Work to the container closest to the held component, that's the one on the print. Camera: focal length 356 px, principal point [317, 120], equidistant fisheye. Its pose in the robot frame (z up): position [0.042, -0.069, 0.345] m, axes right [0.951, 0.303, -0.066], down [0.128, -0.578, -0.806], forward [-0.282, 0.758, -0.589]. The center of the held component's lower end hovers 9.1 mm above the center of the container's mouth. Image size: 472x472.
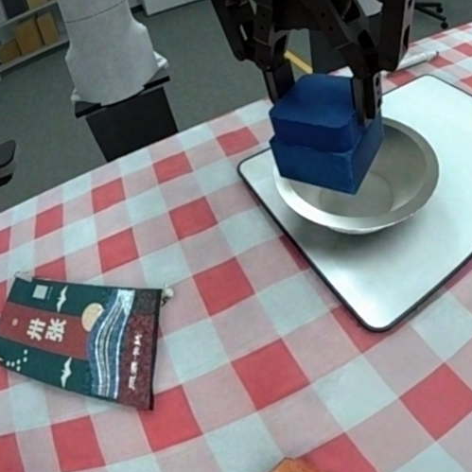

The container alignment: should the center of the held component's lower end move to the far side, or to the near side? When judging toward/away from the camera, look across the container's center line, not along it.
far side
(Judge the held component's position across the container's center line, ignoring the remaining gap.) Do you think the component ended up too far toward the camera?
Yes
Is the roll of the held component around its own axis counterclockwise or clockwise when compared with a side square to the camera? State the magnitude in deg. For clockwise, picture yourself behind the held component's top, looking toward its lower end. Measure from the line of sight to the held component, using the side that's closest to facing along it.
clockwise, 32 deg
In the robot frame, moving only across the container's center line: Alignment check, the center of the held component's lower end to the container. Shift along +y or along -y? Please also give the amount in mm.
+y, 9.9 mm
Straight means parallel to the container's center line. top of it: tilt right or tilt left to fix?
right
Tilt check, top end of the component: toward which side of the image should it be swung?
Right
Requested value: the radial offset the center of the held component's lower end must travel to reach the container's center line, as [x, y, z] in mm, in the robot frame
[16.5, 9.9, 0.0]
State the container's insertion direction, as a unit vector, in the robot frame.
[0.00, 0.00, -1.00]
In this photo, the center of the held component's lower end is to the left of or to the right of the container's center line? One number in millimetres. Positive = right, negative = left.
-18.5
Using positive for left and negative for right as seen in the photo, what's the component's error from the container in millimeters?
+18.5 mm
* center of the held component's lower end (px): [333, 158]
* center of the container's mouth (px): [356, 161]
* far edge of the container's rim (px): [353, 120]
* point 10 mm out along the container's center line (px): [356, 152]
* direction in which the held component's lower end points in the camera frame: [0.17, 0.80, 0.58]
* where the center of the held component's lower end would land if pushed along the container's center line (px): [333, 166]
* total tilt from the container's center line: 6 deg
